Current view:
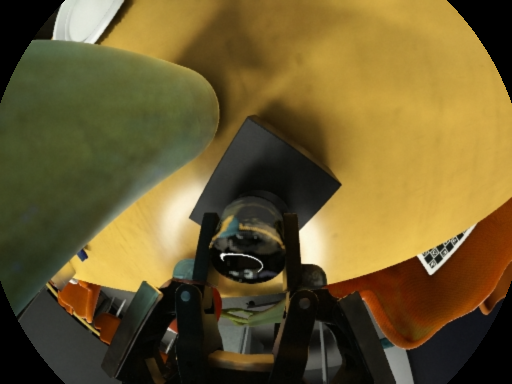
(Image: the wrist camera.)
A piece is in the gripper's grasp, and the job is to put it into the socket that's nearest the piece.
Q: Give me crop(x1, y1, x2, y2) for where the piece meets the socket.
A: crop(190, 160, 320, 290)
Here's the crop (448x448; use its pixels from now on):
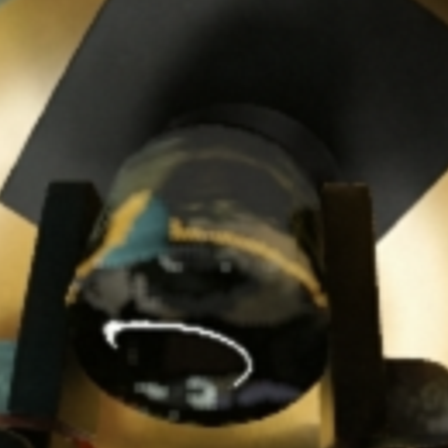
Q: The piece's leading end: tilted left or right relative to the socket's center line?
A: left
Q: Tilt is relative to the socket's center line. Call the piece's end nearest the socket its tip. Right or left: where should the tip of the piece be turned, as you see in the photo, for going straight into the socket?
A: right
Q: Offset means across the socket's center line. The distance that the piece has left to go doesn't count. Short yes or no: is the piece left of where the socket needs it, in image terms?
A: Yes
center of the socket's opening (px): (238, 198)
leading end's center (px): (214, 212)
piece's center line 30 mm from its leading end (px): (201, 334)
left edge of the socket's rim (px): (136, 176)
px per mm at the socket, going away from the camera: 4.6
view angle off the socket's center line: 34°
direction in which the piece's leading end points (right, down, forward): [0.05, -0.44, 0.90]
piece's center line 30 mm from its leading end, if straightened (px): (186, 332)
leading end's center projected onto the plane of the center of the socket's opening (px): (218, 197)
